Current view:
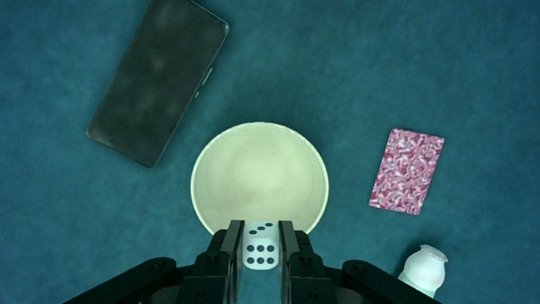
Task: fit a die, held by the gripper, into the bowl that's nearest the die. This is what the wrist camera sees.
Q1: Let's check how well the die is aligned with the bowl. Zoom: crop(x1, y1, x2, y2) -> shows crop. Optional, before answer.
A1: crop(150, 20, 400, 270)
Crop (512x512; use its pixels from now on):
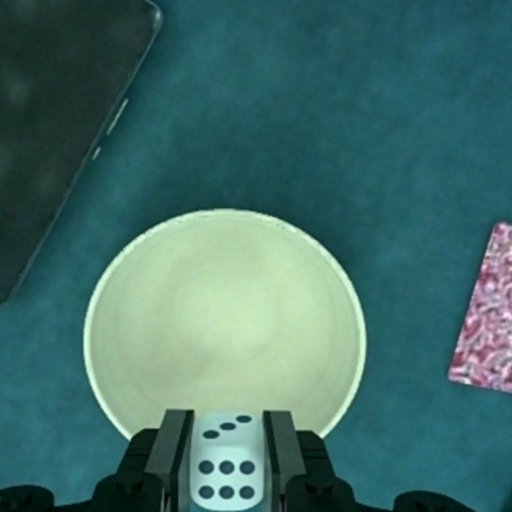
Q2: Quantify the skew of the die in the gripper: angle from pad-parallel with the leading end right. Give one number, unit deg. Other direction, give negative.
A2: -1.1
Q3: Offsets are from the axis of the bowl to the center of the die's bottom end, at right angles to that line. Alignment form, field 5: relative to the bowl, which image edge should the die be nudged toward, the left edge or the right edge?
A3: Left edge
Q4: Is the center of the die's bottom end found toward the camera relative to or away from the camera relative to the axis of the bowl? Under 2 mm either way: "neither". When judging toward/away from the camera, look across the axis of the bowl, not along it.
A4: toward
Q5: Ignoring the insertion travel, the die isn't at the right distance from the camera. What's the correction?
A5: Move it farther from the camera.
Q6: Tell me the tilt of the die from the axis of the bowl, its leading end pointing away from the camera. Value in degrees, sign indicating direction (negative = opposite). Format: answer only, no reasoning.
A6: -1.1
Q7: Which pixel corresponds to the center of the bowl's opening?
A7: (225, 349)
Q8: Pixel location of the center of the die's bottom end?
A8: (227, 439)
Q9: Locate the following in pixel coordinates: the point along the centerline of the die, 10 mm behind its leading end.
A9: (227, 461)
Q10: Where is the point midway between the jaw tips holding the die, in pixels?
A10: (227, 459)
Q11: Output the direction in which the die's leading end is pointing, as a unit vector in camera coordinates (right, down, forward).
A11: [-0.03, -0.26, 0.97]
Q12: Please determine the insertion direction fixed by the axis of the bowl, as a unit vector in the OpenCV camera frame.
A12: [-0.02, -0.24, 0.97]
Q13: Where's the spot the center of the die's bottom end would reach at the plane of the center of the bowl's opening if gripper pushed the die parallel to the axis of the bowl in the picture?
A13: (229, 322)
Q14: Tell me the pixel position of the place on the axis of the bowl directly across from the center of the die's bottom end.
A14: (220, 481)
